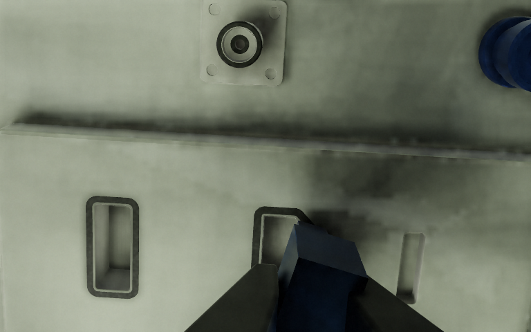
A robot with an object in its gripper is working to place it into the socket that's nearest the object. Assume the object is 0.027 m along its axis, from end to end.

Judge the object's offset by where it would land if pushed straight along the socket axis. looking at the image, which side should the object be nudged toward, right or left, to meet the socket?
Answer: left
